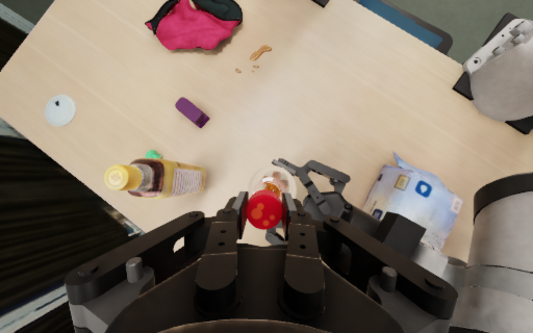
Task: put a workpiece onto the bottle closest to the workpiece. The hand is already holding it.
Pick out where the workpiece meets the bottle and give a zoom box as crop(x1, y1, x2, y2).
crop(200, 140, 310, 250)
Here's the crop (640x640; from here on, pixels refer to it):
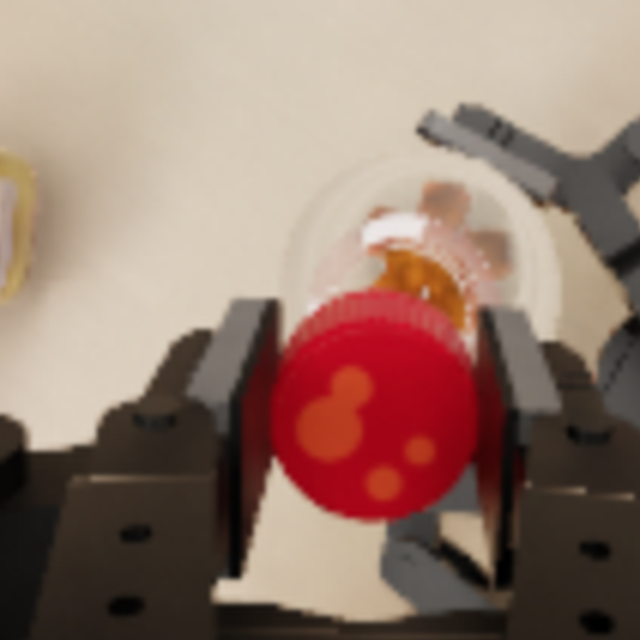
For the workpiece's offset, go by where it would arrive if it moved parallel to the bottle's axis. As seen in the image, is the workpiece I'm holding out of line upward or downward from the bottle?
downward
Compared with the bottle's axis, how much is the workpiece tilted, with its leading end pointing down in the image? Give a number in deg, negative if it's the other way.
-12
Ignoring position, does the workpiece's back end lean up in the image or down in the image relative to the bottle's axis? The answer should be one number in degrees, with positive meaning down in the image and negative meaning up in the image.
12
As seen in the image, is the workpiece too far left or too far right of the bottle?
Too far left
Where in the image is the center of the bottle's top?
(398, 319)
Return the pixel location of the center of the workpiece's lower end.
(375, 384)
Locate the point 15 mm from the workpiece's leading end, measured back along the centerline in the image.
(375, 423)
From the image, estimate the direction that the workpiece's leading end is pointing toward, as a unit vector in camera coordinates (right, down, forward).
[-0.01, -0.14, 0.99]
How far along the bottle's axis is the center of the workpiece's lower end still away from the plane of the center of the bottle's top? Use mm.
Can't tell exactly when looking along the axis: probably 0 to 18 mm. A look from the side would help.
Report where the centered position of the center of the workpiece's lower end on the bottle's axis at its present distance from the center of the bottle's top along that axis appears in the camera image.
(396, 324)
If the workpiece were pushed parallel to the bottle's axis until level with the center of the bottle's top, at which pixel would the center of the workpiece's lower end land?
(379, 376)
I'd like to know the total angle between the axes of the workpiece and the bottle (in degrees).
12°
